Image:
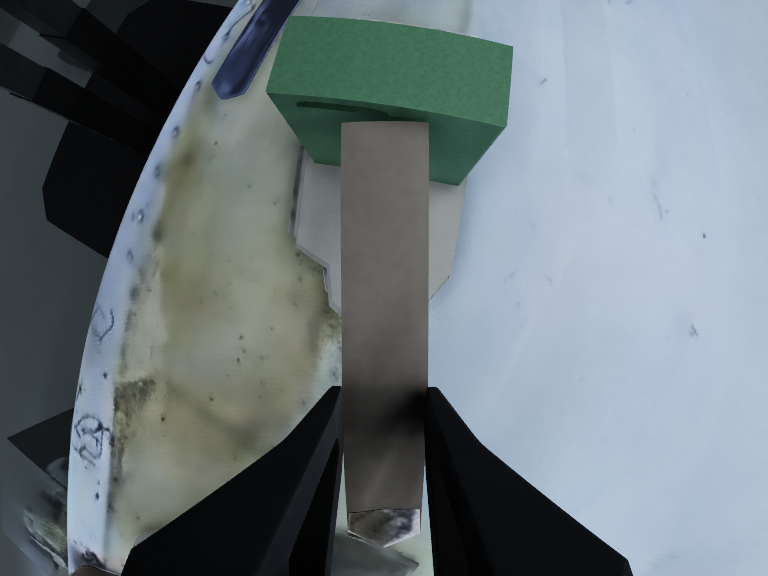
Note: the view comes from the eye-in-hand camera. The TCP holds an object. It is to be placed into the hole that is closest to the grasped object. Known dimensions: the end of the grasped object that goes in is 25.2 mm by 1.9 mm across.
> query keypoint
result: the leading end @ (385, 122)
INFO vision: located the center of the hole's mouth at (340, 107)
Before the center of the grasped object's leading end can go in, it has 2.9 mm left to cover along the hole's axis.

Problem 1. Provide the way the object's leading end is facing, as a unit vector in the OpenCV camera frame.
[0.00, -1.00, -0.06]

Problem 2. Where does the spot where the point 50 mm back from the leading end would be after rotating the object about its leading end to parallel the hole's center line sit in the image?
(354, 293)

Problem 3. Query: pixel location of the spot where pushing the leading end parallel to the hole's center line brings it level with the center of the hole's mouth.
(386, 113)

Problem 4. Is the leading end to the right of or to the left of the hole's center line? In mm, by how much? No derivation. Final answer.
Right, 13.6 mm

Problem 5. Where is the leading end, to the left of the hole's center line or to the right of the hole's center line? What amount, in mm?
Right, 13.6 mm

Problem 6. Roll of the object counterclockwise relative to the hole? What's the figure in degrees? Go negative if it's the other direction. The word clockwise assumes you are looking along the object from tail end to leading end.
0

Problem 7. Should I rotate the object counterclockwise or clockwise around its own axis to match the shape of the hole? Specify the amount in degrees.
0°

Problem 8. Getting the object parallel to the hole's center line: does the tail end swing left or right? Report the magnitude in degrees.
Left, 10°

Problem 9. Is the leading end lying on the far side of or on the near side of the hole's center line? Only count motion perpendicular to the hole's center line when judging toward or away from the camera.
Near side

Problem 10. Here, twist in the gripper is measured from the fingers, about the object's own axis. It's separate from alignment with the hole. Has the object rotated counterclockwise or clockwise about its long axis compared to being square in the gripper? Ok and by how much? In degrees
0°
